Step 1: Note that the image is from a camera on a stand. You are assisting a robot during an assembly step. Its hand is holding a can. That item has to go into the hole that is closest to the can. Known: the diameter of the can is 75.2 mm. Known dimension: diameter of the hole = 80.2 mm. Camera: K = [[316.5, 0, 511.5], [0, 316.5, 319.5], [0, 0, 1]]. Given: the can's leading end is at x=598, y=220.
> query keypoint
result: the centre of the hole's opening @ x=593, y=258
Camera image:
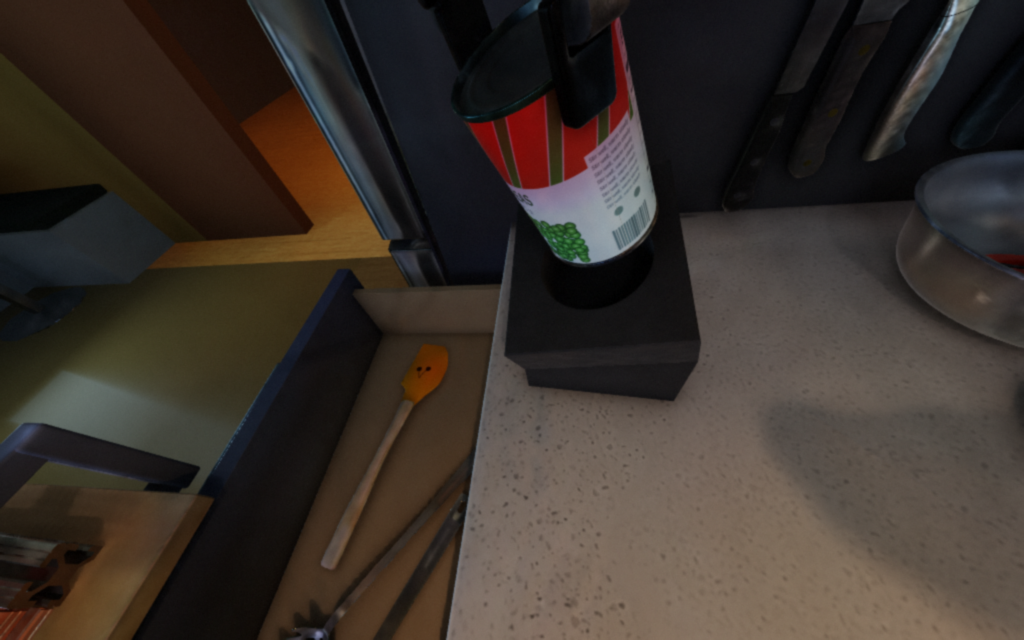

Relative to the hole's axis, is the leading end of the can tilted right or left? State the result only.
Right
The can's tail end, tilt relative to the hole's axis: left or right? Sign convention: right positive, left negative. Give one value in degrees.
-4
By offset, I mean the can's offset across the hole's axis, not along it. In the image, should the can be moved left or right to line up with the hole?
Left
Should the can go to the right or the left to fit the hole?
It should go to the left.
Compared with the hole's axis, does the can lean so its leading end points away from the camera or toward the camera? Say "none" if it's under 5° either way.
none
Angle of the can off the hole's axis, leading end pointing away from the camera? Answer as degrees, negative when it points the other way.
-2
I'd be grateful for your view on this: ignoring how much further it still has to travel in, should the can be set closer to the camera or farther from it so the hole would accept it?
closer
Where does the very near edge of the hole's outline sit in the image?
x=609, y=305
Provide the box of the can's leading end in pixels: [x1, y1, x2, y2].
[548, 176, 658, 267]
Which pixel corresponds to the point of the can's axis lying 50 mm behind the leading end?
x=573, y=163
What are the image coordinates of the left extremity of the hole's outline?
x=541, y=279
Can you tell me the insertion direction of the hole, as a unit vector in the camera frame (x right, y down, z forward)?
[0.43, 0.39, 0.81]
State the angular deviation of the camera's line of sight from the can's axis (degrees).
43°
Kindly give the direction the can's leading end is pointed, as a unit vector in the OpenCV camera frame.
[0.49, 0.40, 0.78]
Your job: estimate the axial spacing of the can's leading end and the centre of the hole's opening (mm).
18 mm
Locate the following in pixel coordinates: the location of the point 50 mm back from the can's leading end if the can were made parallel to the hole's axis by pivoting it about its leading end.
x=579, y=162
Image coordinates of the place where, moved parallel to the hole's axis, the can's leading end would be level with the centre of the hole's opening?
x=603, y=235
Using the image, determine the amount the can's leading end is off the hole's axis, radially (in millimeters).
20 mm
